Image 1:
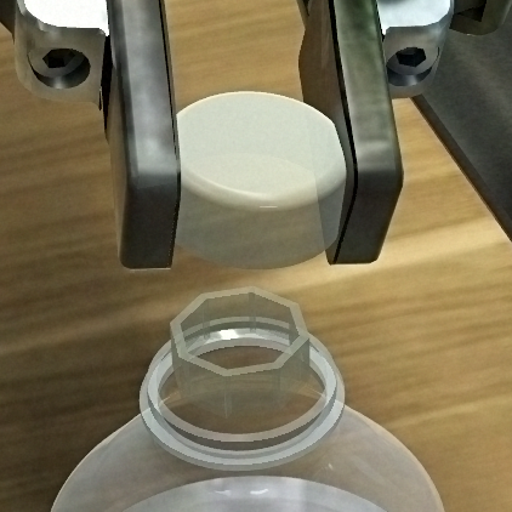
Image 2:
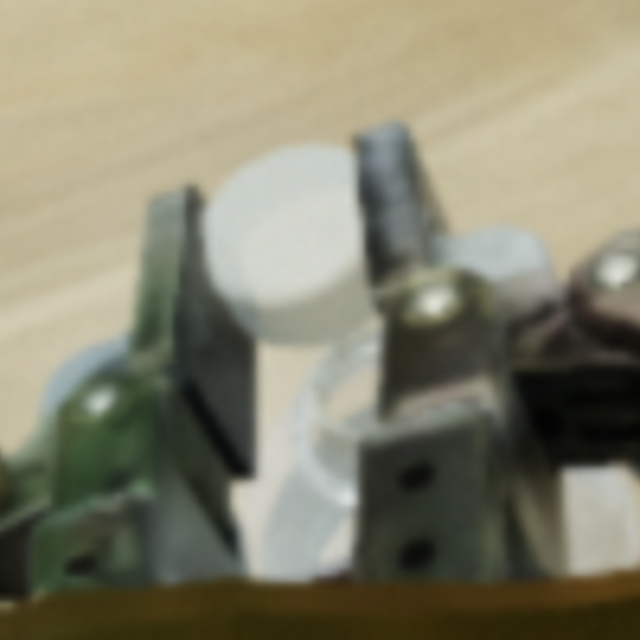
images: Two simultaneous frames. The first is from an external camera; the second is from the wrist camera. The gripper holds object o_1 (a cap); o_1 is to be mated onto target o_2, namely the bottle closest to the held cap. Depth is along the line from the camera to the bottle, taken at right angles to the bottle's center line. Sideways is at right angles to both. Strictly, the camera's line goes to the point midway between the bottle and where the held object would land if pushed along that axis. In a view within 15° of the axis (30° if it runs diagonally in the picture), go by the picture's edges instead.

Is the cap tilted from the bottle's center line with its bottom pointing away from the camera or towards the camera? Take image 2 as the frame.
towards
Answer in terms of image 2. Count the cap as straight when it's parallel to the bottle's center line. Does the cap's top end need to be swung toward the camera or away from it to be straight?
The top end needs to be swung toward the camera.
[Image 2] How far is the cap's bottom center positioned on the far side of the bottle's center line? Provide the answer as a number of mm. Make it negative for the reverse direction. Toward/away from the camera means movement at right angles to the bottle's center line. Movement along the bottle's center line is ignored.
4.4
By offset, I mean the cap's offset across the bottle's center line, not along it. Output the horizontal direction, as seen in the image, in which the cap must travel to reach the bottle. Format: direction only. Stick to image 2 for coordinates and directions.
right
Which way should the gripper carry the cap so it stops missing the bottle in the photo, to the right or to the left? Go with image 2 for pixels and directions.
It should carry it to the right.
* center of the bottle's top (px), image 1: (239, 329)
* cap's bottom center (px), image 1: (250, 209)
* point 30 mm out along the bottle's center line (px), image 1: (234, 158)
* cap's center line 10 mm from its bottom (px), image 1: (256, 150)
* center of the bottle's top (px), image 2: (372, 380)
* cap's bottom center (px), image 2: (316, 267)
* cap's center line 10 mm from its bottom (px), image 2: (289, 223)
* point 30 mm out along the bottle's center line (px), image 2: (321, 265)
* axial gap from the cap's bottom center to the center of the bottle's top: 24.3 mm
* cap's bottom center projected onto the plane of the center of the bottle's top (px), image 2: (358, 359)
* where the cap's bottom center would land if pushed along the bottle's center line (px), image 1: (253, 347)
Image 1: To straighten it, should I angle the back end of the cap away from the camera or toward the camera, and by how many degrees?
Away from the camera, 2 degrees
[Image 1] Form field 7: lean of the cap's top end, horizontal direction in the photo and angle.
Right, 6°
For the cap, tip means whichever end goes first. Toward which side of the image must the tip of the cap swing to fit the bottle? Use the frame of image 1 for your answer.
Right
